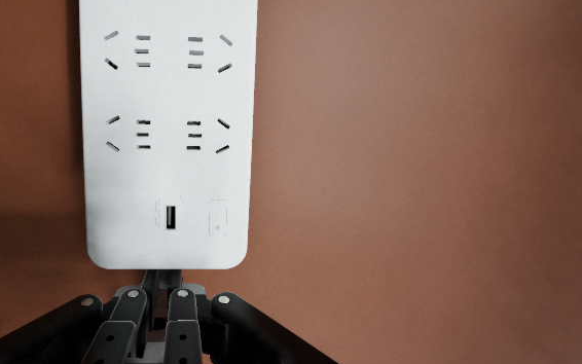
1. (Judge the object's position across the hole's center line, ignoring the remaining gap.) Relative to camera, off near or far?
Far

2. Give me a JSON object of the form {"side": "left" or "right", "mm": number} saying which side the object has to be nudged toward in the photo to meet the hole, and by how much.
{"side": "left", "mm": 4}
